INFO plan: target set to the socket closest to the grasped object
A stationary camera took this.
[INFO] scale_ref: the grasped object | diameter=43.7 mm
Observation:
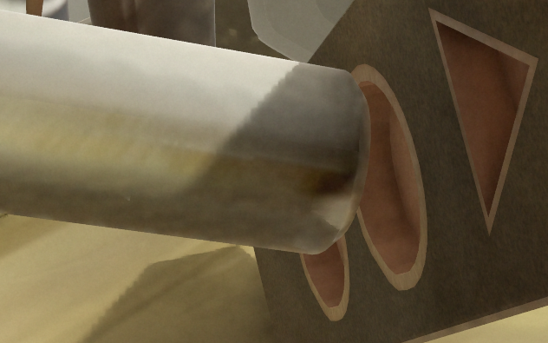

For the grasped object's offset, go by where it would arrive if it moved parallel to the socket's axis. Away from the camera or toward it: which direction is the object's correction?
Away from the camera.
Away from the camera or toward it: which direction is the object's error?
Toward the camera.
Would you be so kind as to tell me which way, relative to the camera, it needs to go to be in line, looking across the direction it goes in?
Away from the camera
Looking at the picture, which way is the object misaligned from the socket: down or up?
Up
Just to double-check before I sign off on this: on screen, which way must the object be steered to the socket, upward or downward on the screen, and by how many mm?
Downward, 5.2 mm
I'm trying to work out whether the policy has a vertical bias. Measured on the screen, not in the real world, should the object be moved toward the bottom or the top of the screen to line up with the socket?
Bottom
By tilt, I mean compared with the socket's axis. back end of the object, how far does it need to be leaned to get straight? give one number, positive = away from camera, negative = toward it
+2°
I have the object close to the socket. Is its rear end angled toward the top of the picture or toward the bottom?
Top
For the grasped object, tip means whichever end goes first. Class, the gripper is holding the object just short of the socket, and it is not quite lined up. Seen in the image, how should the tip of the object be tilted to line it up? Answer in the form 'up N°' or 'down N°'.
up 19°
